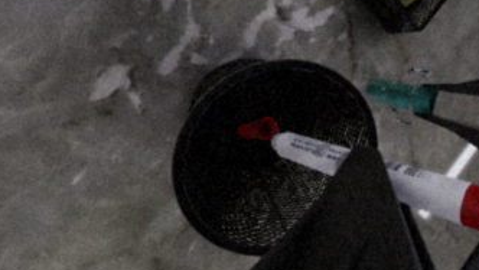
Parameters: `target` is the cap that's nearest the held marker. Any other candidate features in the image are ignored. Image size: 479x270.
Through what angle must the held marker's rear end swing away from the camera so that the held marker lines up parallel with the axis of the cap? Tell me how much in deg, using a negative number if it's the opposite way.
-1

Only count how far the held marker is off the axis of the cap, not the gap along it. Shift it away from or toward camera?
Away

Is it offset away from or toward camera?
Toward

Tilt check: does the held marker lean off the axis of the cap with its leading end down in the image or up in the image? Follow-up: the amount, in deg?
up, 13°

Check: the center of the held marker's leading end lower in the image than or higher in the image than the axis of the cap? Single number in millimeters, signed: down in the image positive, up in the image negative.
7.0

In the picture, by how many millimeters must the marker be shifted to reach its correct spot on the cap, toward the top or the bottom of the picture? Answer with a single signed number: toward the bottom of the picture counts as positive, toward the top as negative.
-7.0 mm

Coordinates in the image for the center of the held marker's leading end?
(270, 139)

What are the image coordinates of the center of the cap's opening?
(268, 128)

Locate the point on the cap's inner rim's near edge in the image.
(259, 128)

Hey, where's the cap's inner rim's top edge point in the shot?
(267, 117)

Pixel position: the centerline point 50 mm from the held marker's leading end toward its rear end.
(331, 159)

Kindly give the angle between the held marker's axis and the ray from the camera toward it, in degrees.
35°

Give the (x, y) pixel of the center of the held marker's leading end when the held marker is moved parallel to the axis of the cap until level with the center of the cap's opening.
(261, 140)

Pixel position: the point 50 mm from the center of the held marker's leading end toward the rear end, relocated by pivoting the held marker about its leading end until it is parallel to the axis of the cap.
(328, 134)

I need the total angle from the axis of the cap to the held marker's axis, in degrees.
13°
